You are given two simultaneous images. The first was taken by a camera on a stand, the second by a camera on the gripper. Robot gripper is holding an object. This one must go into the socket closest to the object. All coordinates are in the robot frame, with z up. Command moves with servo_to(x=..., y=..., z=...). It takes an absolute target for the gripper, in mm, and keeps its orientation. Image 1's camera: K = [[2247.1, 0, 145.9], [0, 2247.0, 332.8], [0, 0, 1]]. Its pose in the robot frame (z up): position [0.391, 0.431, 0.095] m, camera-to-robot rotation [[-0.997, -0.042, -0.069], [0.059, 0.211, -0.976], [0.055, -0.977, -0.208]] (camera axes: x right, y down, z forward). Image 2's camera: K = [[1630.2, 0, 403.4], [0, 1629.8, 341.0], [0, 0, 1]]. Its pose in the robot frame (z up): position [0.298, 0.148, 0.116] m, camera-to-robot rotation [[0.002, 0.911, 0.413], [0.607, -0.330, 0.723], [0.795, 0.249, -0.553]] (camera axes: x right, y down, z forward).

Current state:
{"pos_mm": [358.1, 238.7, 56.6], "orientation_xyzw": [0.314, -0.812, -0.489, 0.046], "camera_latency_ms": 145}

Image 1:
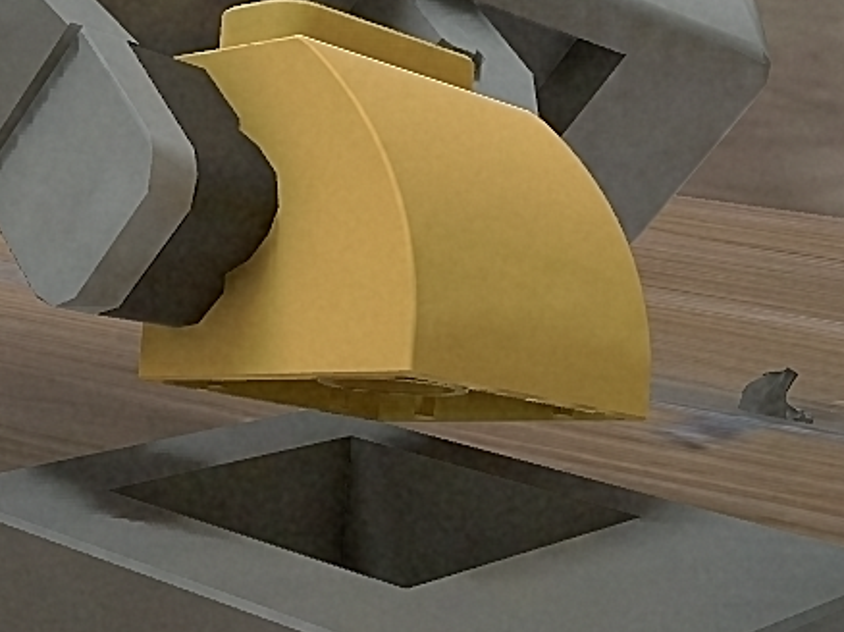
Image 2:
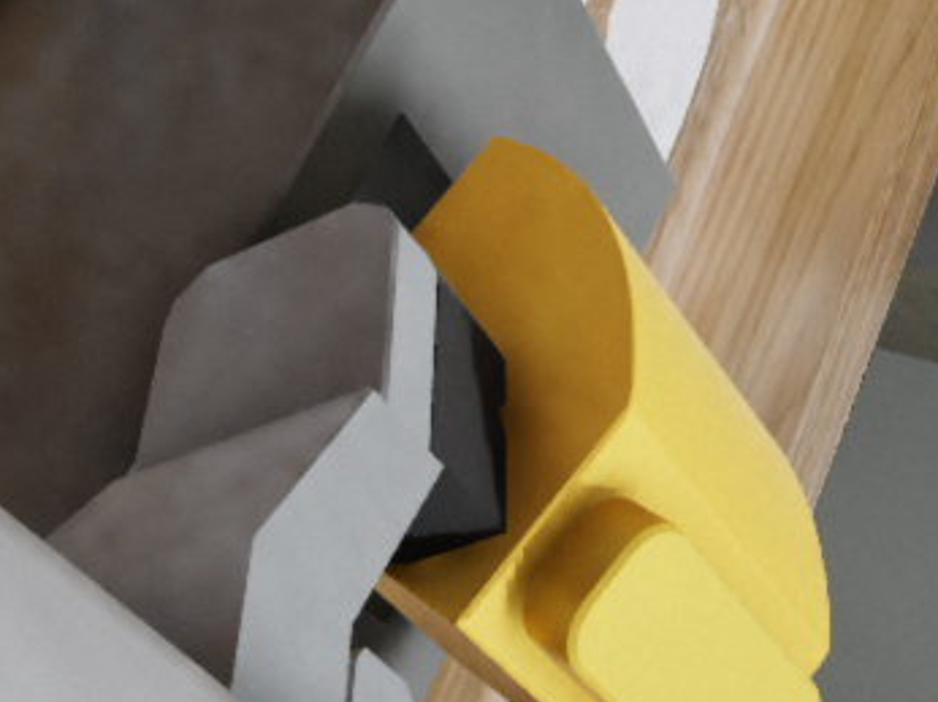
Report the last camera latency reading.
145 ms
